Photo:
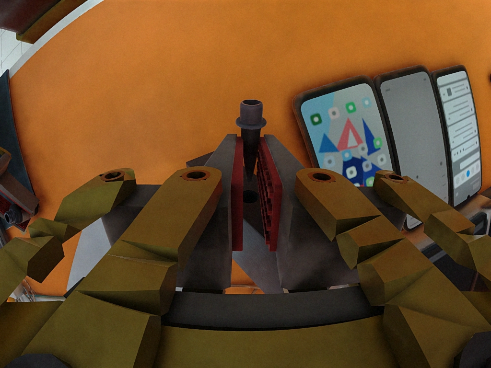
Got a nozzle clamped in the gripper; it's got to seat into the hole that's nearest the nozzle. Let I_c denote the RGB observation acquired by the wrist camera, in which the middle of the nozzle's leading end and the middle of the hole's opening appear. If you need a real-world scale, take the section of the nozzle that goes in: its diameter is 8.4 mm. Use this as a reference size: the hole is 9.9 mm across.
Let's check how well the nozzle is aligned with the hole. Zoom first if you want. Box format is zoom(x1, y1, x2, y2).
zoom(190, 130, 300, 240)
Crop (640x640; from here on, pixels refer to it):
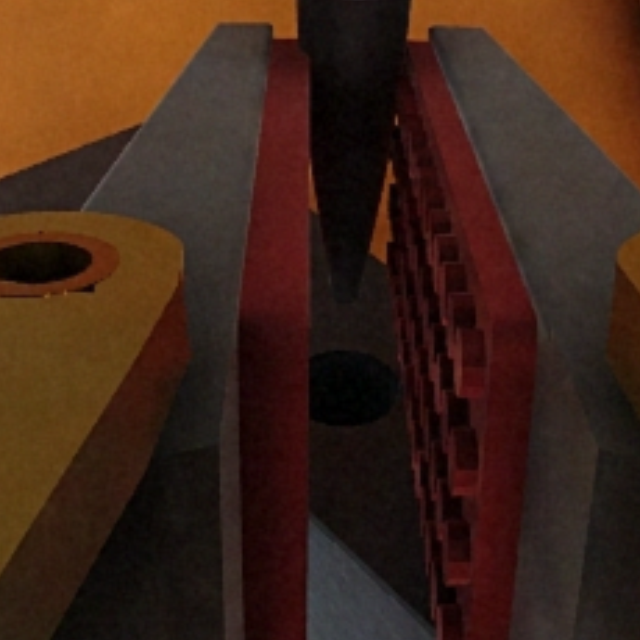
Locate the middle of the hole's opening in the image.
x=343, y=387
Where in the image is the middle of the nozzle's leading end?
x=345, y=298
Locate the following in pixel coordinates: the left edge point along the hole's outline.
x=286, y=385
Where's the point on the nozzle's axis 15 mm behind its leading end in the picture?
x=349, y=153
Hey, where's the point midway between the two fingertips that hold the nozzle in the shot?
x=349, y=170
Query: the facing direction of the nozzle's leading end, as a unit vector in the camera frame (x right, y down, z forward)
[-0.01, 0.79, 0.62]
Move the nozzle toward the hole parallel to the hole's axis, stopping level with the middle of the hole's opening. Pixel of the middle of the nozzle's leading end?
x=344, y=346
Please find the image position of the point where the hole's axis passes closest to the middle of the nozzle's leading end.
x=344, y=338
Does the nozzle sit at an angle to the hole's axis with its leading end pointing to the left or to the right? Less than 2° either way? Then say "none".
none
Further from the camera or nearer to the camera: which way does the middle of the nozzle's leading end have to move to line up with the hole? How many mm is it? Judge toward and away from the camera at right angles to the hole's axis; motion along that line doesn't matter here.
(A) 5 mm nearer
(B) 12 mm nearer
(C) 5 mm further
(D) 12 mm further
A
